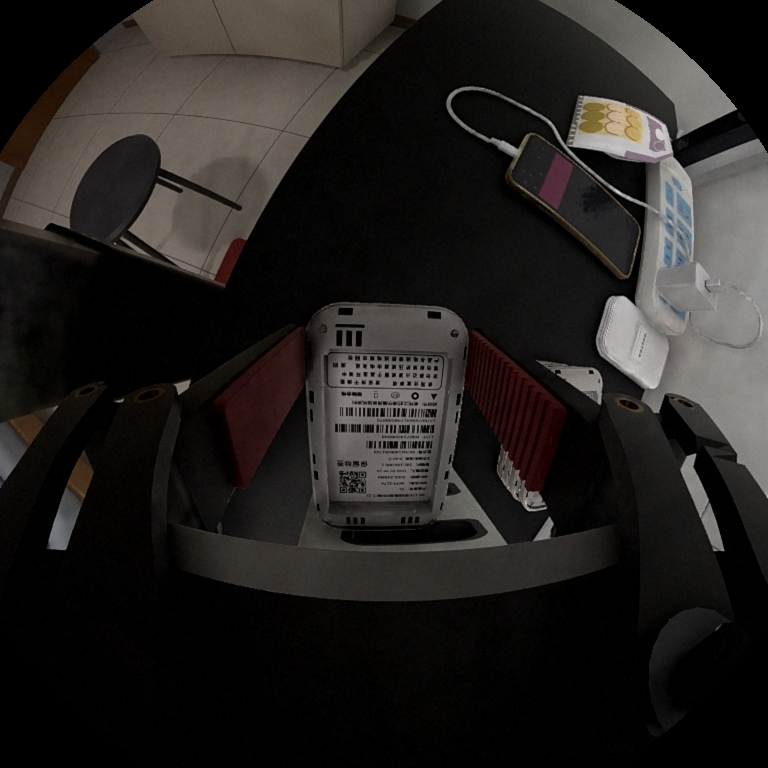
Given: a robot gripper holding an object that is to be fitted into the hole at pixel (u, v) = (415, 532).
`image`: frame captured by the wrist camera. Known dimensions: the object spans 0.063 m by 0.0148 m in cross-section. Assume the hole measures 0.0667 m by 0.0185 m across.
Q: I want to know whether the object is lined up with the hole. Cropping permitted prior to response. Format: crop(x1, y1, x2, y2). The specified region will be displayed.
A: crop(250, 260, 580, 590)
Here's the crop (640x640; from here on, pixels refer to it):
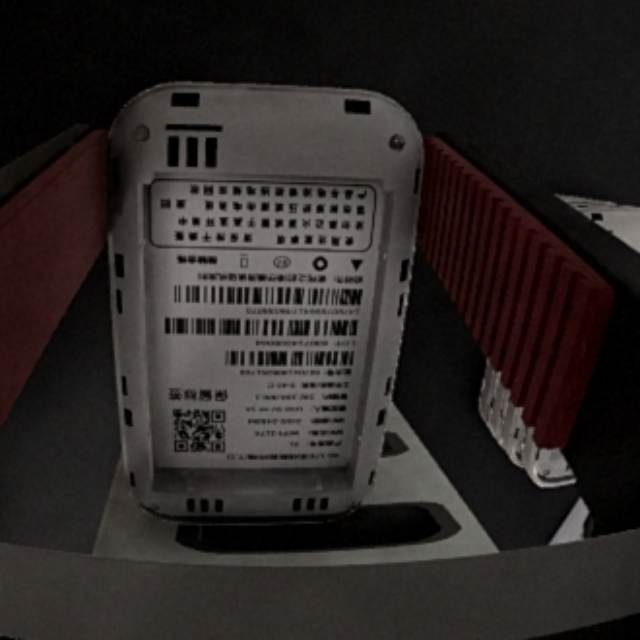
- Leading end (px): [249, 514]
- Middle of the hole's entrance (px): [321, 528]
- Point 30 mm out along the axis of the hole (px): [330, 432]
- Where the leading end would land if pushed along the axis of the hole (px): [248, 526]
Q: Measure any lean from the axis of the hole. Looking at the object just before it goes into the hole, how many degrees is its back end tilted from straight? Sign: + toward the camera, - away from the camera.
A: +11°
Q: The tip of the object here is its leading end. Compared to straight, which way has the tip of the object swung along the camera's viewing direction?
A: Away from the camera
